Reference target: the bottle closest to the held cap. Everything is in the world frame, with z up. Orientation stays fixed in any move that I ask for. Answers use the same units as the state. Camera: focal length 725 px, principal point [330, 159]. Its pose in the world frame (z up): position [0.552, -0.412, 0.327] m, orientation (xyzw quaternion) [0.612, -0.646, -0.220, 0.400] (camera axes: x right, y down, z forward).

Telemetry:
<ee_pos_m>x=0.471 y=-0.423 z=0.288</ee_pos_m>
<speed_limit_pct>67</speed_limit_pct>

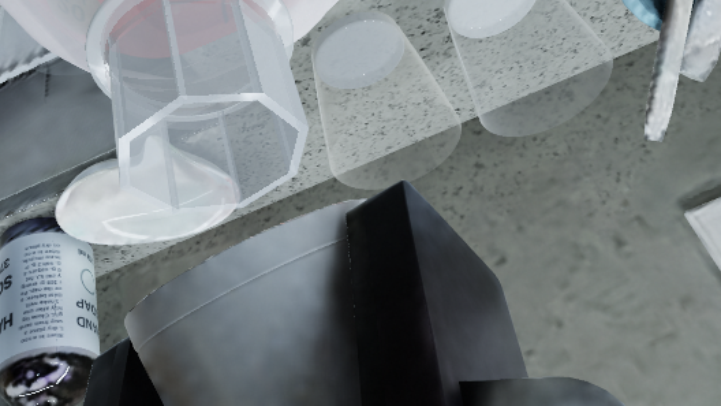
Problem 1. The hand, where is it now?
x=0.471 y=-0.423 z=0.288

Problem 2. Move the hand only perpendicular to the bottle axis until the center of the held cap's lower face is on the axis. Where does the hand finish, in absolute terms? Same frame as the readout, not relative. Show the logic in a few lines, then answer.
Now at x=0.471 y=-0.423 z=0.288
Move by x=-0.005 y=0.002 z=0.000
x: 0.471 - 0.005 = 0.466
y: -0.423 + 0.002 = -0.421
z: 0.288 + 0.000 = 0.288
Answer: x=0.466 y=-0.421 z=0.288
